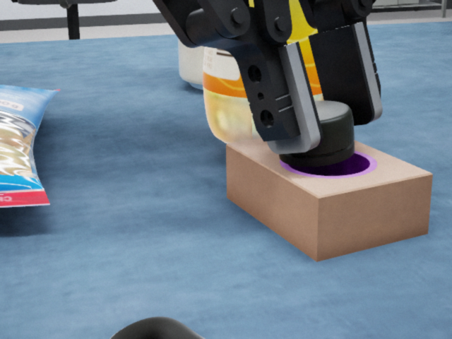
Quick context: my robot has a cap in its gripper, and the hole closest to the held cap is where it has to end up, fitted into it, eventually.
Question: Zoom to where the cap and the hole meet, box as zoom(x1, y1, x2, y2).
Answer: zoom(250, 70, 410, 230)
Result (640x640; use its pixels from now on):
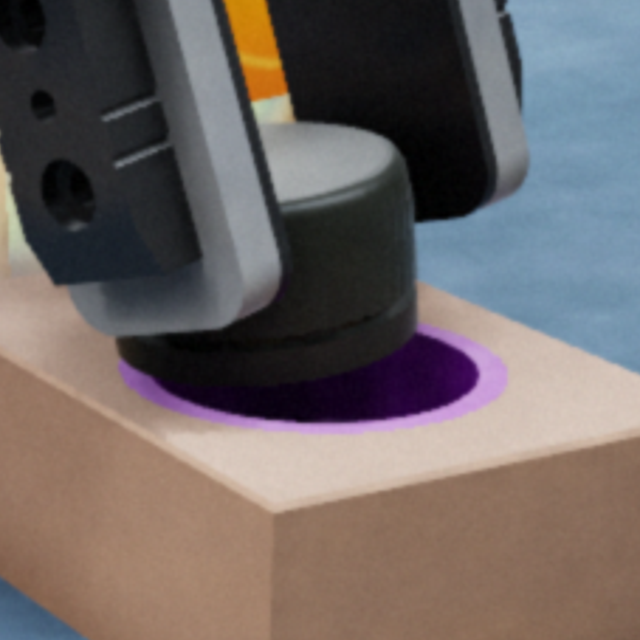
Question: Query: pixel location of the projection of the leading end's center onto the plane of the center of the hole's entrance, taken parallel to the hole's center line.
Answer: [266, 354]
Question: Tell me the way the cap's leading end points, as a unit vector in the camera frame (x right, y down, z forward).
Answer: [0.13, 0.92, 0.36]
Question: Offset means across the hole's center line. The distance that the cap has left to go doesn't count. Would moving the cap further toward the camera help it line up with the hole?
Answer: Yes
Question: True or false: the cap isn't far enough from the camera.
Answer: False
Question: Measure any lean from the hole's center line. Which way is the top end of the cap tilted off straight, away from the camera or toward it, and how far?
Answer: Toward the camera, 3 degrees
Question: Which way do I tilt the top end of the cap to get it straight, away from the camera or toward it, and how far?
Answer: Away from the camera, 3 degrees
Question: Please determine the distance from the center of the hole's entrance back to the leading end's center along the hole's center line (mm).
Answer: 2.1 mm
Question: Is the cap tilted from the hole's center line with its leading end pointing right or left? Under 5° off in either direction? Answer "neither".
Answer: Right
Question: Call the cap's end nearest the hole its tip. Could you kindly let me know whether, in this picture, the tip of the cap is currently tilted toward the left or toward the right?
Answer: The tip is tilted toward the right.
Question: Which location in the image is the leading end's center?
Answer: [266, 333]
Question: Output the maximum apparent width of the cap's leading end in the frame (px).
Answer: 303 px
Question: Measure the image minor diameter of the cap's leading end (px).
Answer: 105 px
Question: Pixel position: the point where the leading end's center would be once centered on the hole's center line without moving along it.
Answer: [312, 346]
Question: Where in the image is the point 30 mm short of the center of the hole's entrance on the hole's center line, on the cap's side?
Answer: [322, 57]
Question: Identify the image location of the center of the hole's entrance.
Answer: [312, 367]
